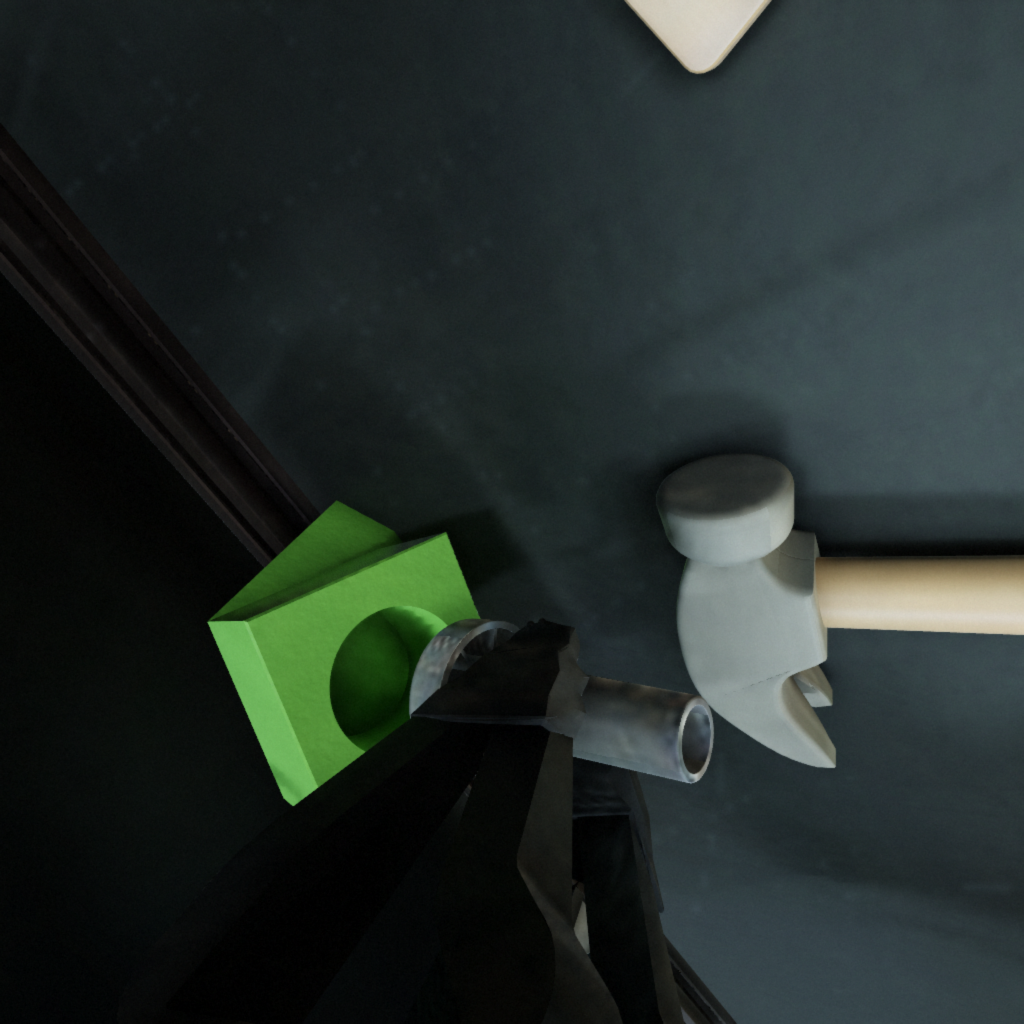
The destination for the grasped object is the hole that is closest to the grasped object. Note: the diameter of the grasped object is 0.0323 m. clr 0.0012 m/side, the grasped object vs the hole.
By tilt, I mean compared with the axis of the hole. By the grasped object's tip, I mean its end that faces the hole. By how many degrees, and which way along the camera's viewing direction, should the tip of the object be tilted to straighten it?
15° away from the camera

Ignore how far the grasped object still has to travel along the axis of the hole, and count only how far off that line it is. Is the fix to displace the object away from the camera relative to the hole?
No

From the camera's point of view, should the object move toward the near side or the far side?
Toward the near side.

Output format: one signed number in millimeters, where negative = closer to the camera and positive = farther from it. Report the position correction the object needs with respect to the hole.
-8.1
